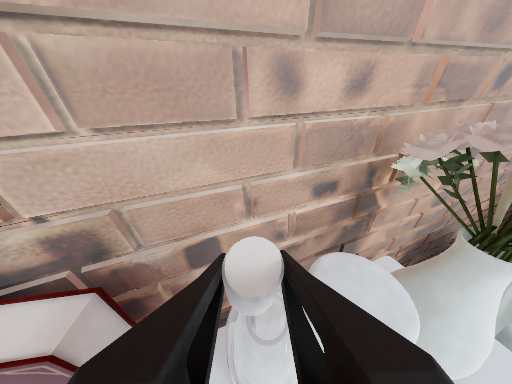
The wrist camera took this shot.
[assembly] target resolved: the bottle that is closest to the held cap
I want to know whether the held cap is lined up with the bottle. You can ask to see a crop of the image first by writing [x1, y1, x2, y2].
[210, 240, 340, 370]
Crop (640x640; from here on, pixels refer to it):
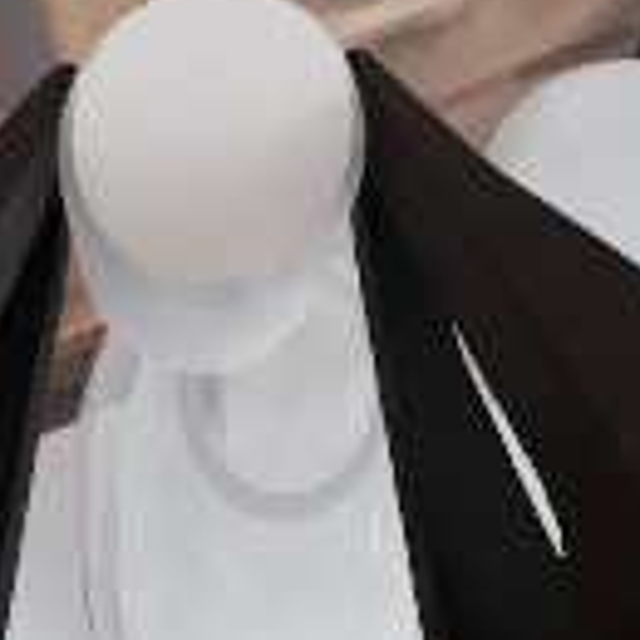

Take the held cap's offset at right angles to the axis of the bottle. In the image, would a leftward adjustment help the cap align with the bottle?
No

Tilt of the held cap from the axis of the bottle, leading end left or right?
left

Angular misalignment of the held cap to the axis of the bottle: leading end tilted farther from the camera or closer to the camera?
farther

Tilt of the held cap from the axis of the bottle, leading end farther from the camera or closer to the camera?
farther

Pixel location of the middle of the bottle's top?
(281, 289)

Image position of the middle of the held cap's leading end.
(208, 205)

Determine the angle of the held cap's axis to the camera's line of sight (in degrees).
18.2

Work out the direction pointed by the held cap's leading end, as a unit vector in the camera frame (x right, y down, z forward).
[-0.03, 0.74, 0.67]

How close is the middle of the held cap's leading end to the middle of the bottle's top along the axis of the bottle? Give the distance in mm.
23.6 mm

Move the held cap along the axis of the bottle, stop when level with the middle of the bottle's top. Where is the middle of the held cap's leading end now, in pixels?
(216, 290)

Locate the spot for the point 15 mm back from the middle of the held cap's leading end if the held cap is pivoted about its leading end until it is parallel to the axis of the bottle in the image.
(203, 140)
